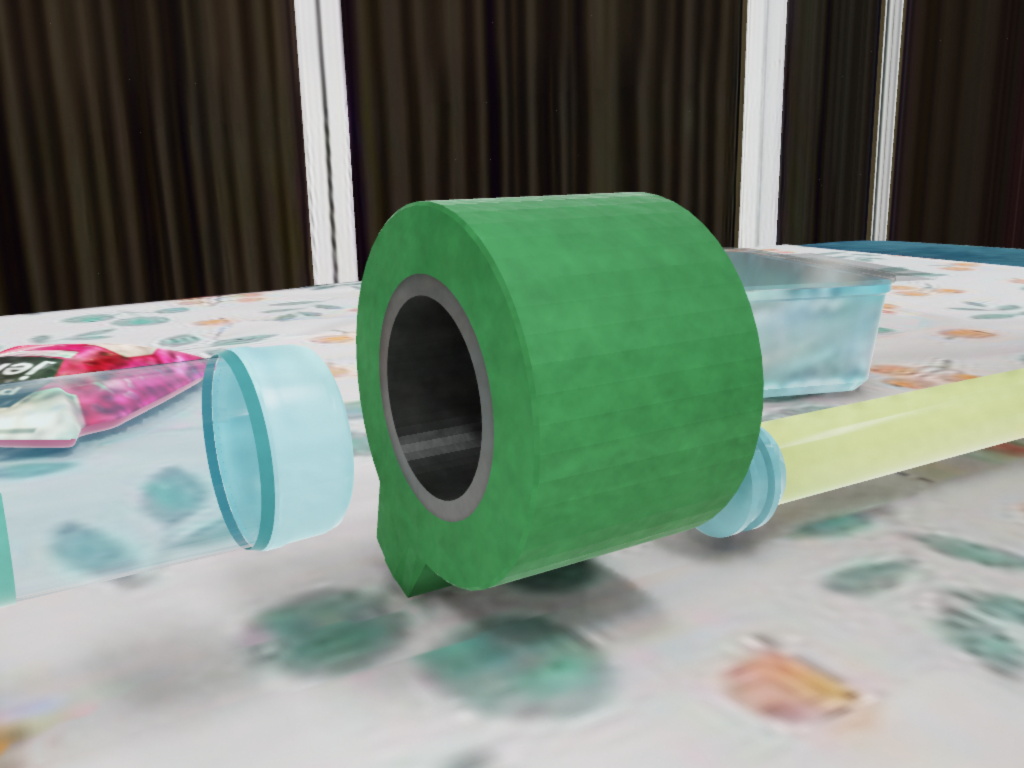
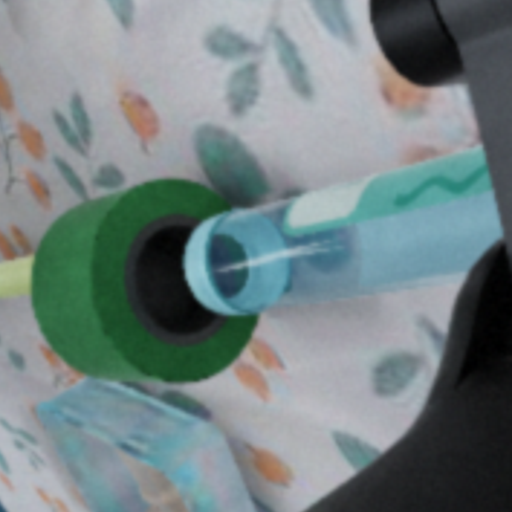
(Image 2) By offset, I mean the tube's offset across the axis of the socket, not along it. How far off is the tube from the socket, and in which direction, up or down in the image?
2.3 mm up

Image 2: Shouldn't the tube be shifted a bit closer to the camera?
Yes

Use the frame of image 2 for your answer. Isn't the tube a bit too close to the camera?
No
